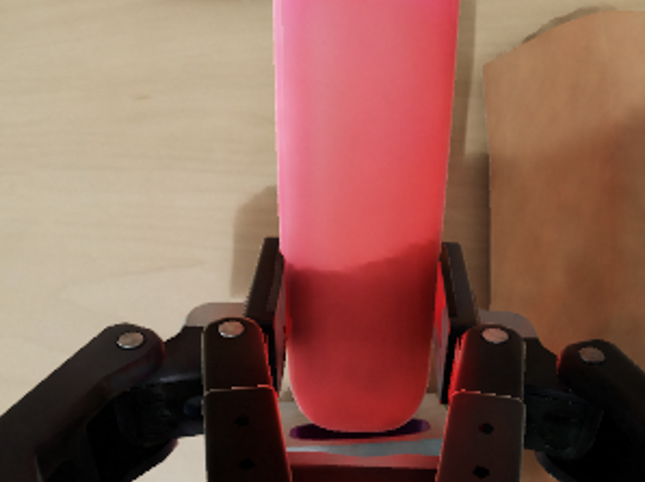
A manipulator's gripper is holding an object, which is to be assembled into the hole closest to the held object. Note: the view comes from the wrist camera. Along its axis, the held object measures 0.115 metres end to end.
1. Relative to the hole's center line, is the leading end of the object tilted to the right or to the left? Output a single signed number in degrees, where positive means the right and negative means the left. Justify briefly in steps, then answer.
Leading end at (358, 422)
50 mm back along its center line: (364, 244)
If it were straight, that would be at (348, 235)
The difference has a component of 14.3 px to the right
At about 4.0 px/mm, that's 14.3 / 4.0 = 3.6 mm
Its back end leans asin(3.6 / 50) = 4° that way, so its leading end points to the left
So: -4
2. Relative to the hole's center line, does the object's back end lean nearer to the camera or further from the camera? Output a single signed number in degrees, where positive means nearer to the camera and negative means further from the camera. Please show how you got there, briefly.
If it were straight, the object would be seen about 76° from end-on
It's seen about 57° from end-on
Its back end leans 76 - 57 = 19° nearer to the camera, so its leading end points further from the camera
So: 19
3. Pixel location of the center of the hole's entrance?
(359, 429)
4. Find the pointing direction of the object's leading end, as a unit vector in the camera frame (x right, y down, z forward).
[-0.01, 0.94, 0.34]
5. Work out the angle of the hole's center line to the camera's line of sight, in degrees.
75
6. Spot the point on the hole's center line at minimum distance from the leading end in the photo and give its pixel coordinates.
(359, 416)
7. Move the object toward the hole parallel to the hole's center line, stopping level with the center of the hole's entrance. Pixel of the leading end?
(359, 435)
